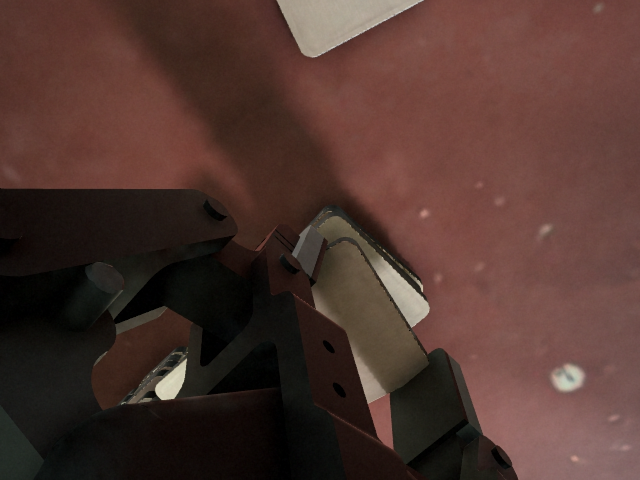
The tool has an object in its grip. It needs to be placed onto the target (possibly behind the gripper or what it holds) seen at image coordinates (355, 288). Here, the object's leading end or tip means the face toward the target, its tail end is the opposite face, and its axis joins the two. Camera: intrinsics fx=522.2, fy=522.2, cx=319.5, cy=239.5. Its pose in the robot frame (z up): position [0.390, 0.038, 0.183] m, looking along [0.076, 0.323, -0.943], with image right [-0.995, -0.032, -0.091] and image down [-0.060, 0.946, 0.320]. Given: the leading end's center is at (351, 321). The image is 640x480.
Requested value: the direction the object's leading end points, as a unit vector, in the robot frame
[-0.01, 0.05, -1.00]
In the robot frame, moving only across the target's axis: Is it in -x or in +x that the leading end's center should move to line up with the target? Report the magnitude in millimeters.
-x, 0.5 mm
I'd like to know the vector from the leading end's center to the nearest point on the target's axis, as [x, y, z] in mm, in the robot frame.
[-0.5, -0.8, 0.0]
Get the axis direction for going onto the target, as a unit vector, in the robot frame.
[0.00, 0.00, -1.00]
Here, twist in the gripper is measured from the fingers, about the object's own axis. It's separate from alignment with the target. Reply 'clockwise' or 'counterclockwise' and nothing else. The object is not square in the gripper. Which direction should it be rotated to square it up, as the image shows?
counterclockwise
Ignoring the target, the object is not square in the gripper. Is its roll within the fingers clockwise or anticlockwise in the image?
Clockwise
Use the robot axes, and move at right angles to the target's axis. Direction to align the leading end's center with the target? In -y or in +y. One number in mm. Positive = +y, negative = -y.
-0.8
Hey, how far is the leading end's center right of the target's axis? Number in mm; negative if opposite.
-0.5
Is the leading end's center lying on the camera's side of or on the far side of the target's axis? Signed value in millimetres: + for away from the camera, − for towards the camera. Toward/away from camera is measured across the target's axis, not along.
0.8
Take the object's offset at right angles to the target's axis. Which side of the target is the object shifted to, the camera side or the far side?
The far side, 0.8 mm.
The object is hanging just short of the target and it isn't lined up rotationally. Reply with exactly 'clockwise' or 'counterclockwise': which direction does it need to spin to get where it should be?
counterclockwise
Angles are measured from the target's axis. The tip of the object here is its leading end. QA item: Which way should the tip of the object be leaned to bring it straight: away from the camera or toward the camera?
The tip should be leaned 3° toward the camera.
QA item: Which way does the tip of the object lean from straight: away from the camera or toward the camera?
The tip leans 3° away from the camera.
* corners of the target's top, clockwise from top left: (274, 267), (335, 210), (435, 309), (372, 359)
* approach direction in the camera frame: [0.09, -0.32, 0.94]
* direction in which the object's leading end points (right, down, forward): [0.09, -0.27, 0.96]
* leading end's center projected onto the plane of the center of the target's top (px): (353, 290)
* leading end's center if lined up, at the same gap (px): (353, 318)
